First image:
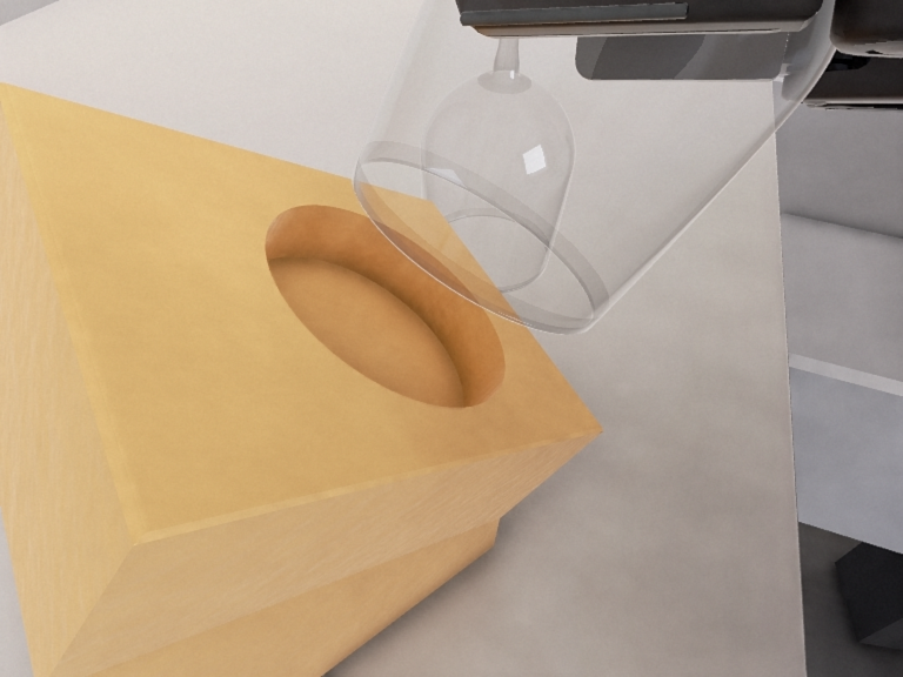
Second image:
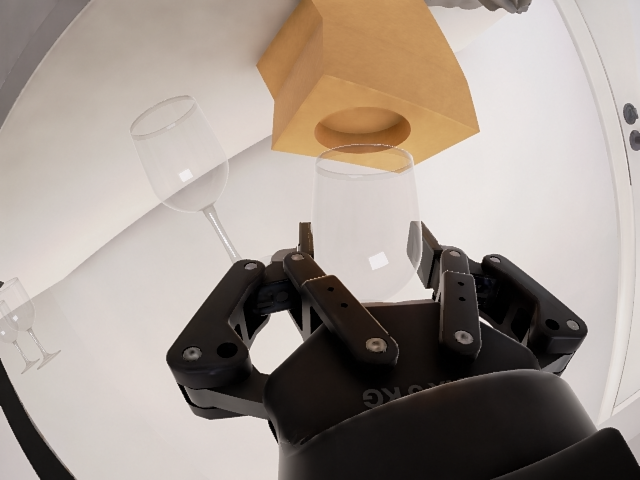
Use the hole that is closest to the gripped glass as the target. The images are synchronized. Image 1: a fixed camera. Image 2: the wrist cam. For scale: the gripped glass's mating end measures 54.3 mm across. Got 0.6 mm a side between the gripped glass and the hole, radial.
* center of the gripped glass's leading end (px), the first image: [479, 241]
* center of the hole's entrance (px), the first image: [396, 297]
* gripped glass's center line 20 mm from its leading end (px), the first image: [540, 147]
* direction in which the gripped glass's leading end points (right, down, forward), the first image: [-0.50, 0.73, 0.47]
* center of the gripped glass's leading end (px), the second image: [363, 161]
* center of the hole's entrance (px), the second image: [362, 133]
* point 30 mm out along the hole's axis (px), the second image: [365, 182]
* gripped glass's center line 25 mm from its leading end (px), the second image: [365, 207]
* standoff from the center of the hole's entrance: 20.2 mm
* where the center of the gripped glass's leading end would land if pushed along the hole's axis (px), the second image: [361, 128]
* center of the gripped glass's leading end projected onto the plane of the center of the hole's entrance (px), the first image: [419, 315]
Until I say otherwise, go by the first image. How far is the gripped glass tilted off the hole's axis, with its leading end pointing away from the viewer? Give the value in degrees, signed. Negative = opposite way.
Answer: -1
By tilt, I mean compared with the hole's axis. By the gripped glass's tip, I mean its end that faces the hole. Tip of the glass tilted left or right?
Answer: Right
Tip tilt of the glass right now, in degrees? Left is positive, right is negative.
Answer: -6°
